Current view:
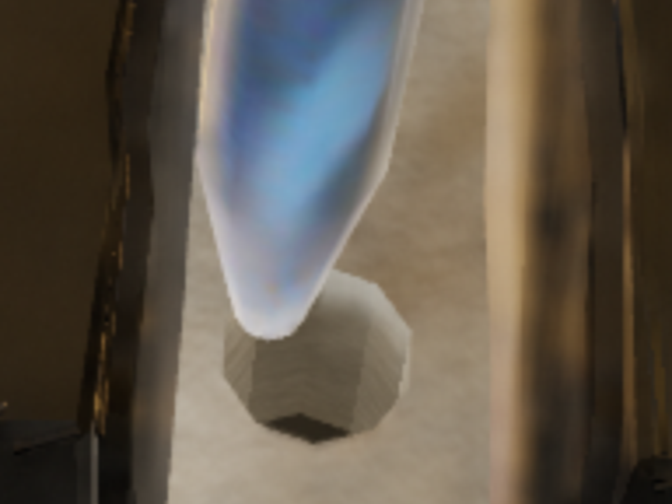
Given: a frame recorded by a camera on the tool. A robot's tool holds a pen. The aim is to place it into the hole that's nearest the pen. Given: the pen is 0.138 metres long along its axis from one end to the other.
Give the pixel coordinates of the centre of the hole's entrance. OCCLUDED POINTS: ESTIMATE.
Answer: (317, 352)
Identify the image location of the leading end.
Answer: (270, 307)
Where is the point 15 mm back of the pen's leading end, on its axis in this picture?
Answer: (283, 180)
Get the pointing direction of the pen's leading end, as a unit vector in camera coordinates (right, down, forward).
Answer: [-0.06, 0.59, 0.80]
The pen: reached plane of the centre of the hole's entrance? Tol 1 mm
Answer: no
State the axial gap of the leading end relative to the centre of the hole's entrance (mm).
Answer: 4.3
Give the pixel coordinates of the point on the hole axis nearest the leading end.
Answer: (322, 319)
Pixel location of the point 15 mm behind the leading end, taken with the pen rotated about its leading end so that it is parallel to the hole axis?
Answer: (285, 180)
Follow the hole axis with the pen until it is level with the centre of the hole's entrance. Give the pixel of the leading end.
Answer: (266, 340)
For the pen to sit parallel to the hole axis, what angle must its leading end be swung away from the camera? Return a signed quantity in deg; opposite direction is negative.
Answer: 0
